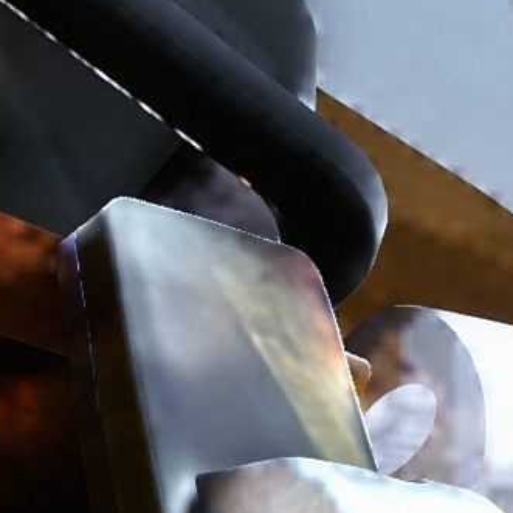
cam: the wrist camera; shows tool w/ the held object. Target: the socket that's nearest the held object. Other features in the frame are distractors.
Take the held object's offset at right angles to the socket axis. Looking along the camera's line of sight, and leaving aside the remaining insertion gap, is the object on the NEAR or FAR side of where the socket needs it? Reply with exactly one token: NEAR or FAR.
NEAR

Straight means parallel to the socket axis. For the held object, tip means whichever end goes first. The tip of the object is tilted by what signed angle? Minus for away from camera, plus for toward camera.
+2°

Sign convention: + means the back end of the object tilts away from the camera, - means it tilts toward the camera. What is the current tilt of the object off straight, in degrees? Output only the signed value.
+2

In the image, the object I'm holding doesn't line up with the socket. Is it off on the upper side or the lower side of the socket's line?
upper

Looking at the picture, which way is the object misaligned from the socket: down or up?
Up

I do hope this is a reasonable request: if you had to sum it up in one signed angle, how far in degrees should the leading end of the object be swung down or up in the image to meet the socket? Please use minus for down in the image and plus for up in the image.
+9°
